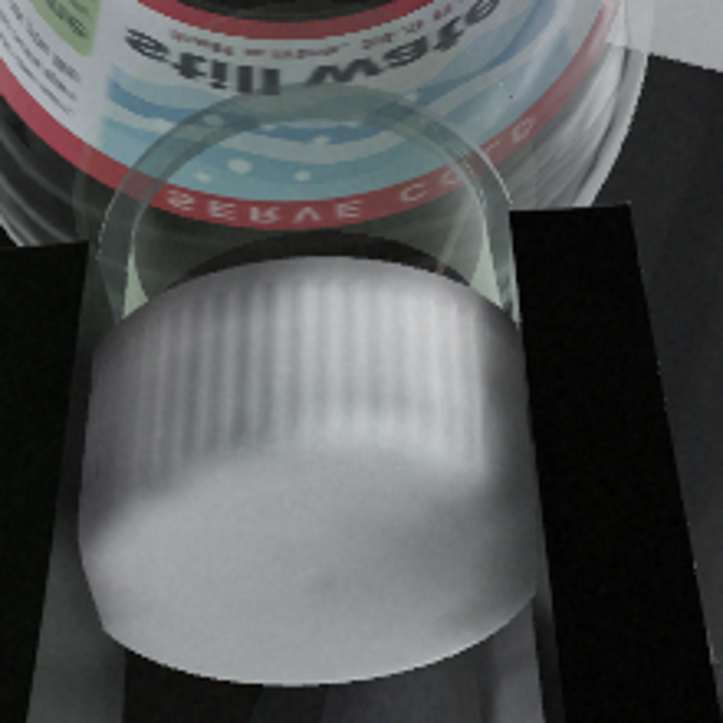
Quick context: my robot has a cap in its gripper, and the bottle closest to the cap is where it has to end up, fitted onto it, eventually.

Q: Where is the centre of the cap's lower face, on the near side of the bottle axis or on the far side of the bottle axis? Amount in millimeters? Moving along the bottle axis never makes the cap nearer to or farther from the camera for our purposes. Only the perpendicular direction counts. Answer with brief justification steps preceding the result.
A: Leading end at [312, 396], bottle at [311, 272]
Gap along the axis ≈ 11.5 mm
Pushed straight on, it lands at [307, 270]
Its miss has a component of 2.4 px to the near side
Scale that way ≈ 12.1 px/mm
Offset = 2.4 / 12.1 = 0.2 mm
Final answer: Near side, 0.2 mm
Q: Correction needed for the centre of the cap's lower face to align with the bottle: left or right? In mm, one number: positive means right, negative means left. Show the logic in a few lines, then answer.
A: Leading end at [312, 396], bottle at [311, 272]
Gap along the axis ≈ 11.5 mm
Pushed straight on, it lands at [307, 270]
Its miss has a component of 3.6 px left
Scale that way ≈ 15.15 px/mm
Offset = 3.6 / 15.15 = 0.2 mm
Final answer: 0.2
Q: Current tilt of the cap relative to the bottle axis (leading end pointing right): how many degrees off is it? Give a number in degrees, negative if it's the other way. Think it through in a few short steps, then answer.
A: Leading end at [312, 396]
10 mm back along its center line: [314, 561]
If it were straight, that would be at [318, 531]
The difference has a component of 5.1 px left
At about 18.41 px/mm, that's 5.1 / 18.41 = 0.3 mm
Its rear end leans asin(0.3 / 10) = 2° that way, so its leading end points right
Final answer: 2
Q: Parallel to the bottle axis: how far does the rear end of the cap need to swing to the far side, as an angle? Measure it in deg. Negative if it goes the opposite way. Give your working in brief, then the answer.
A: If it were straight, the cap would be seen about 44° from end-on
It's seen about 58° from end-on
Its rear end leans 58 - 44 = 14° to the far side, so its leading end points to the near side
Final answer: -14
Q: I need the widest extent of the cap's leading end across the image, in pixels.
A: 456 px
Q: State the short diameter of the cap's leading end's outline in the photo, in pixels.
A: 256 px
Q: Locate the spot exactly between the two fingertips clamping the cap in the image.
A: [313, 307]
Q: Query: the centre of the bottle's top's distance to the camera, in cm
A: 11.2 cm
